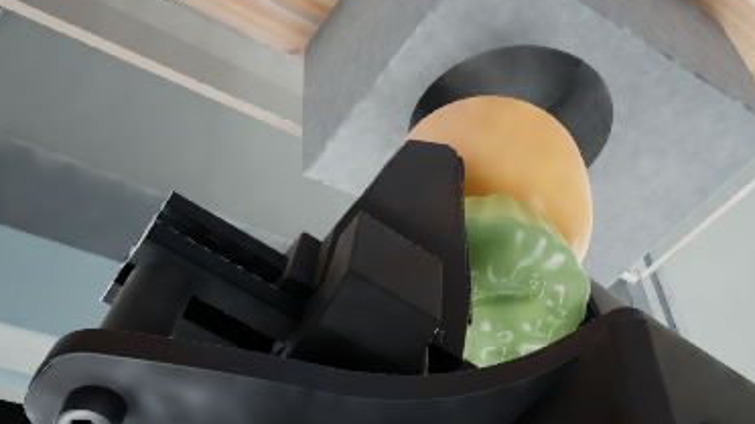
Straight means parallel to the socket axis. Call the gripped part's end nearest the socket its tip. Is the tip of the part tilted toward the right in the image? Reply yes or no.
yes
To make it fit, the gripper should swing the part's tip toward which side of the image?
Left
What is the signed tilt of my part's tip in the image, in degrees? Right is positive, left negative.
5°
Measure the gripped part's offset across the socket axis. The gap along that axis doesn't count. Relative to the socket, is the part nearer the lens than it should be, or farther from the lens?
Nearer
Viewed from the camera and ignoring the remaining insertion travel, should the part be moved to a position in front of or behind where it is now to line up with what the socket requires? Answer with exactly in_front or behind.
behind
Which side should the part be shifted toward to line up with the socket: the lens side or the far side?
the far side
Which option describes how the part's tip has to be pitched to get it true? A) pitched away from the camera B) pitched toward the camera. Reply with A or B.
B
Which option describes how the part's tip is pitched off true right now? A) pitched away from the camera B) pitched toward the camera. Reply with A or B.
A
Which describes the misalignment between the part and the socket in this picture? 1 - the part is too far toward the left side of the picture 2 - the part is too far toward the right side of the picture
1
